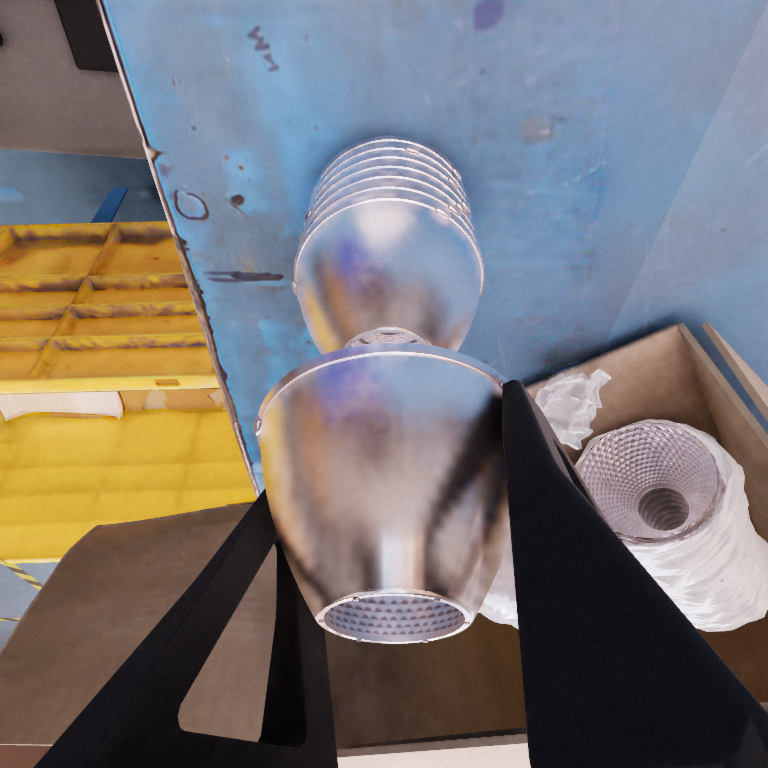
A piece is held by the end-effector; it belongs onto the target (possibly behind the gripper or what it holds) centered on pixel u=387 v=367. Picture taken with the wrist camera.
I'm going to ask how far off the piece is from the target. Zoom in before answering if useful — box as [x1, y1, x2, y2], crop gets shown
[210, 270, 640, 700]
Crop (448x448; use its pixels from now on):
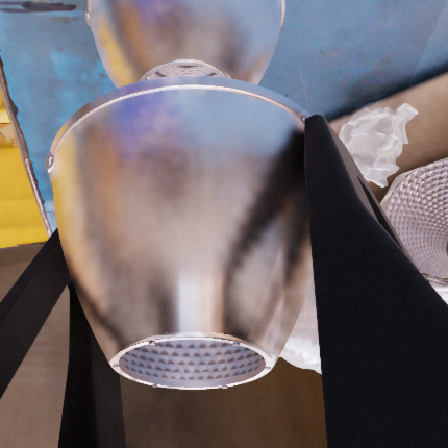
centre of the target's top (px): [184, 101]
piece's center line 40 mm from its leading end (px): [191, 340]
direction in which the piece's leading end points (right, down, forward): [0.01, -0.73, 0.68]
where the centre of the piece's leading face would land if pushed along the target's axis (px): [191, 94]
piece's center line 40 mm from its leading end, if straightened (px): [190, 339]

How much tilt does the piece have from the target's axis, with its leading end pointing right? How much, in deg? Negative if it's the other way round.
0

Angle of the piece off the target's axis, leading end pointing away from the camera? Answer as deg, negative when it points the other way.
0

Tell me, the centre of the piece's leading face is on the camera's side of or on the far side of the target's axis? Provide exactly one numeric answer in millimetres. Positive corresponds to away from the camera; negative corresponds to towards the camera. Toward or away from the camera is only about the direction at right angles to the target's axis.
-2.9

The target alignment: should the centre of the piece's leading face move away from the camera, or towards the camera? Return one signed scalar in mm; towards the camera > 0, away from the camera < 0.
-2.9
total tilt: 0 degrees
